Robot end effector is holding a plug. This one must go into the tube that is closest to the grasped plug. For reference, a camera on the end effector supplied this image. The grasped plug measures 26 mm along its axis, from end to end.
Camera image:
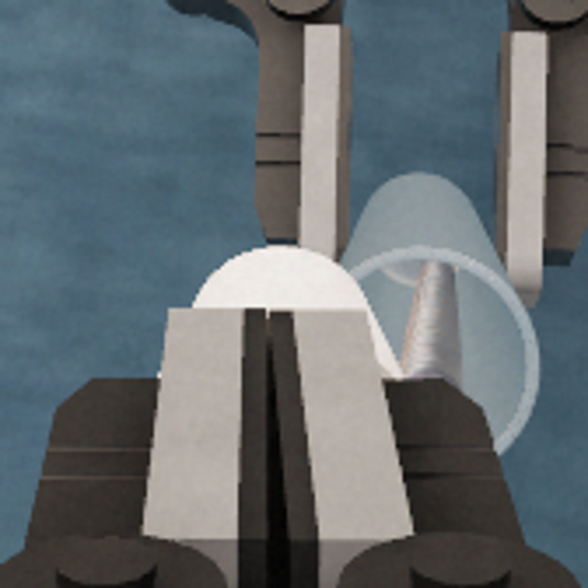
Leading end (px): x=281, y=332
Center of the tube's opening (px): x=422, y=365
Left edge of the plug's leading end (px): x=187, y=334
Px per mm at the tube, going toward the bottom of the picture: 11.2
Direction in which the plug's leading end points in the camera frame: [0.02, -0.16, 0.99]
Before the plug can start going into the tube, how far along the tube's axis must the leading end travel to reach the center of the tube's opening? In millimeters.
Hard to tell when looking along the axis: roughly 4 to 25 mm. A side view would settle it.
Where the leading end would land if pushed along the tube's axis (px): x=293, y=310
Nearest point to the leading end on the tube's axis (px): x=424, y=393
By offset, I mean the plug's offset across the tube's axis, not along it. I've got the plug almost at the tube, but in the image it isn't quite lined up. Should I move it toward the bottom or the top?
bottom
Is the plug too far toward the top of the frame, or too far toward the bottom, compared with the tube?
Too far toward the top
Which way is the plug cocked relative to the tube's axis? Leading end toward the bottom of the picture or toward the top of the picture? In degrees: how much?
Unclear from this view: somewhere between 46° up and 8° up. I'd look again from closer, or from another side.
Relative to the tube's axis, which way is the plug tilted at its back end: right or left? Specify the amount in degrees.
Unclear from this view: somewhere between 11° left and 28° right. I'd look again from closer, or from another side.
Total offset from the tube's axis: 12.6 mm
